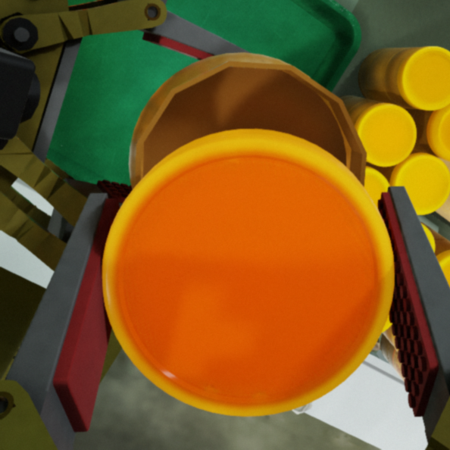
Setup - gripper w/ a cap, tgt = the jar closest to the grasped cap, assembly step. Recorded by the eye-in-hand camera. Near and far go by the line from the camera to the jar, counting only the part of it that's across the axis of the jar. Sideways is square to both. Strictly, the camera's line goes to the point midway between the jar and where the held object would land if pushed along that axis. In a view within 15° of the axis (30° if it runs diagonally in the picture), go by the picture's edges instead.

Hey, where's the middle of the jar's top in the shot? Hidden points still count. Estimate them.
(254, 179)
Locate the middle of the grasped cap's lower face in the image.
(251, 264)
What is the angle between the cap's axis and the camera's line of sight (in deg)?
18.7
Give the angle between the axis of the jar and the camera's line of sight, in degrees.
13.7
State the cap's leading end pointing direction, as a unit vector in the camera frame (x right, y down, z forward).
[-0.04, -0.14, 0.99]
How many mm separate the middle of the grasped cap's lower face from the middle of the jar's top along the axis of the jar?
Can't tell exactly from nearly end-on: probably 0 to 13 mm. A side view would settle it.
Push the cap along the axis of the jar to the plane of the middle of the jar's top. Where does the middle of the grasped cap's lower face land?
(247, 253)
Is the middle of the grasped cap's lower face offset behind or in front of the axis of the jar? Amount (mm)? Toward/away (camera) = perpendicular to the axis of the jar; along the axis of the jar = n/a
19 mm behind
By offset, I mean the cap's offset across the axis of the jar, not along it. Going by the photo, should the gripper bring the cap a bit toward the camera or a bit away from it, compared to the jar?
A bit toward the camera, 19 mm.
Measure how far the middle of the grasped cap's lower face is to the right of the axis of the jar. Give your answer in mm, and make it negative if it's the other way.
-12
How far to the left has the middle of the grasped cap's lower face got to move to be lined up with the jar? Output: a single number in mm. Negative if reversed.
-12
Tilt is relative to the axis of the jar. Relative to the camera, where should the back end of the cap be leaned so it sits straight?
Away from the camera
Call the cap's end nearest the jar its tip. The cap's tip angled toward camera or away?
away
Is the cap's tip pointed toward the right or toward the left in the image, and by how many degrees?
Toward the right, 7.7°
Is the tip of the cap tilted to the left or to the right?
The tip is tilted to the right.
